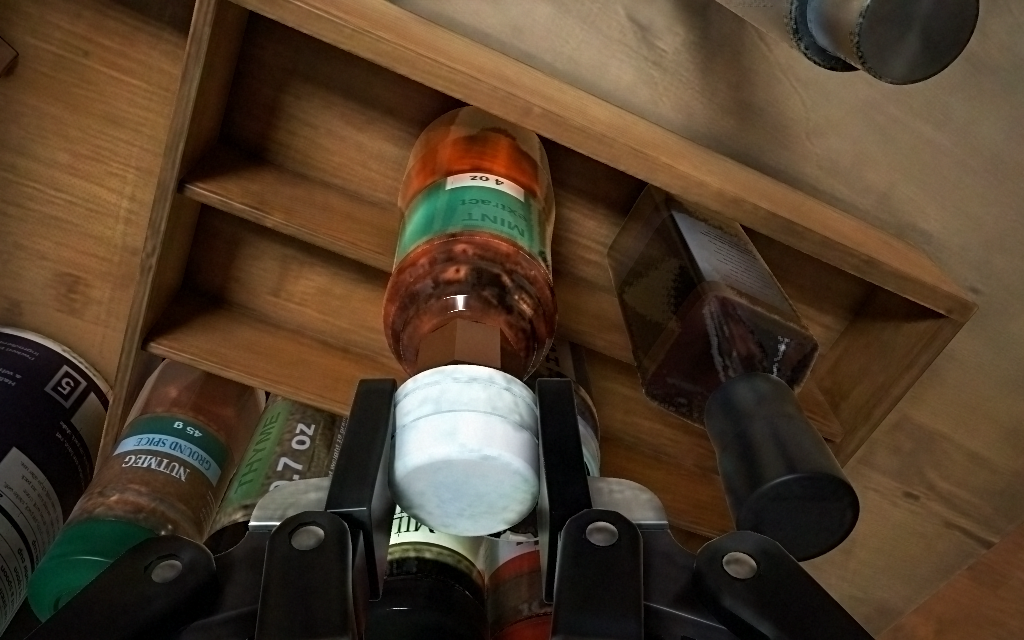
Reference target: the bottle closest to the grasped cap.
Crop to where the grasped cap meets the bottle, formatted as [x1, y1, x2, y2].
[270, 230, 590, 550]
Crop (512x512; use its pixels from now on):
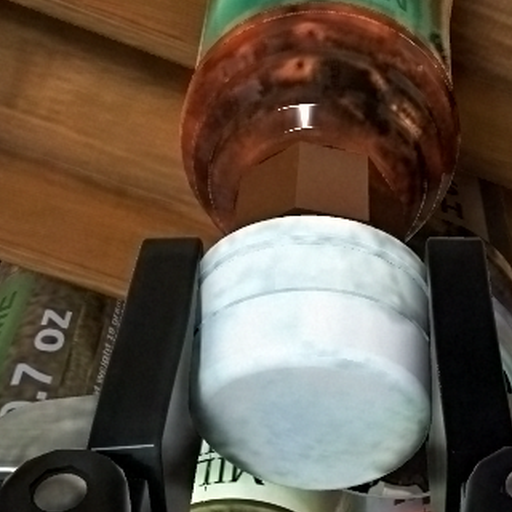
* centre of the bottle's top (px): (312, 285)
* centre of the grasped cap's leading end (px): (314, 293)
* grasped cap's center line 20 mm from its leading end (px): (309, 432)
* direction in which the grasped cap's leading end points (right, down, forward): [-0.02, -0.69, 0.73]
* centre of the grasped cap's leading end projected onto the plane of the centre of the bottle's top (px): (315, 260)

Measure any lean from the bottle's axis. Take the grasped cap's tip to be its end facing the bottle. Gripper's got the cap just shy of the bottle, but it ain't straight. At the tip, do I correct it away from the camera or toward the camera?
Away

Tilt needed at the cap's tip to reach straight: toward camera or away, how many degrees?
Away, 13°

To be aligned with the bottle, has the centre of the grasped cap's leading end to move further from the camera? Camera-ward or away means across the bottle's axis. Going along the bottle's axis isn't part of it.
yes
